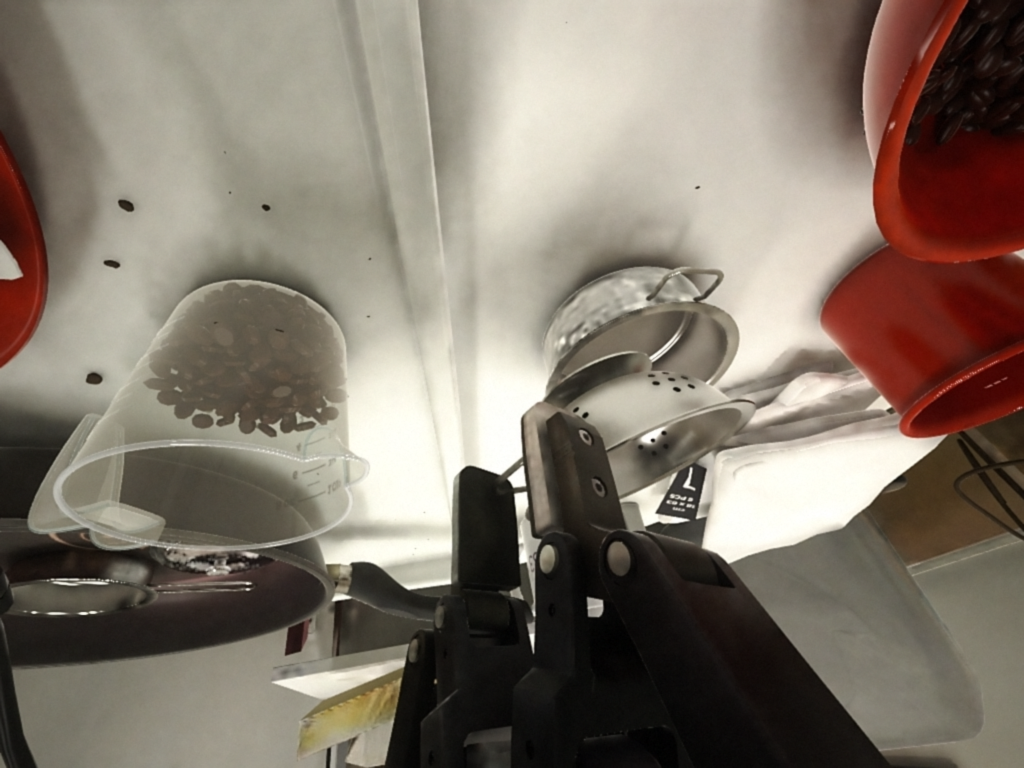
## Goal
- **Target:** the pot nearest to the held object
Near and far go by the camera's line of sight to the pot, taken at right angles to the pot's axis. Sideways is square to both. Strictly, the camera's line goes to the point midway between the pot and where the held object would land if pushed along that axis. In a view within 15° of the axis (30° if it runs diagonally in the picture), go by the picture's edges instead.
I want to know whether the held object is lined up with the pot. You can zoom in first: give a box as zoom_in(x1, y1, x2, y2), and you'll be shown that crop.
zoom_in(260, 170, 820, 730)
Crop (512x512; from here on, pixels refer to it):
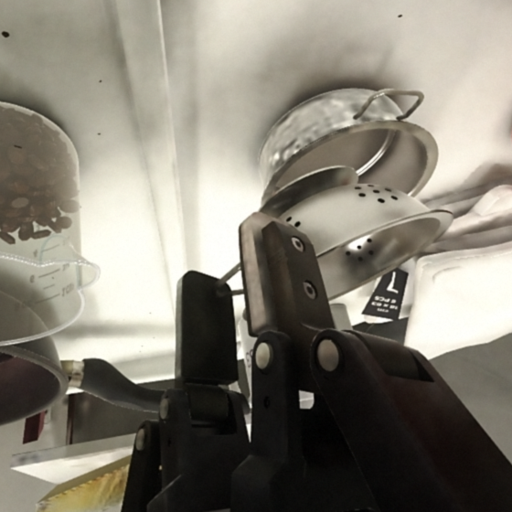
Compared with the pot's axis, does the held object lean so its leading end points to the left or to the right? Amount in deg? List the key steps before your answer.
Leading end at (305, 201)
30 mm back along its center line: (335, 254)
If it were straight, that would be at (325, 254)
The difference has a component of 8.4 px to the right
At about 2.22 px/mm, that's 8.4 / 2.22 = 3.8 mm
Its rear end leans asin(3.8 / 30) = 7° that way, so its leading end points to the left
Answer: left, 7°
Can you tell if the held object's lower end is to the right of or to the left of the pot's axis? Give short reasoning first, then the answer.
Leading end at (305, 201), pot at (348, 190)
Gap along the axis ≈ 14.6 mm
Pushed straight in, it lands at (297, 180)
Its miss has a component of 42.5 px to the left
Scale that way ≈ 1.89 px/mm
Offset = 42.5 / 1.89 = 22.5 mm
Answer: left
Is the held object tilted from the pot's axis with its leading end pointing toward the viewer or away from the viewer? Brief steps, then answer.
Leading end at (305, 201)
30 mm back along its center line: (335, 254)
If it were straight, that would be at (325, 254)
The difference has a component of 5.7 px away from the viewer
At about 0.97 px/mm, that's 5.7 / 0.97 = 5.9 mm
Its rear end leans asin(5.9 / 30) = 11° that way, so its leading end points toward the viewer
Answer: toward
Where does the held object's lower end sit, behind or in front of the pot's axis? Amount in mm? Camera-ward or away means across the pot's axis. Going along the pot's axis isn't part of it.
in front, 27.5 mm
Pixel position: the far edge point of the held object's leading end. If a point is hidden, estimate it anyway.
(314, 218)
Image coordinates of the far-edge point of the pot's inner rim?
(360, 226)
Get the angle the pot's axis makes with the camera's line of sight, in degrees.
57°
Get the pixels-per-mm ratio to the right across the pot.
1.8
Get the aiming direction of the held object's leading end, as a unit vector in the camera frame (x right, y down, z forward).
[-0.37, -0.80, 0.47]
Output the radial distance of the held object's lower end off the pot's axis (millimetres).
35.5 mm
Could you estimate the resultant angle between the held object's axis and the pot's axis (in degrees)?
14°
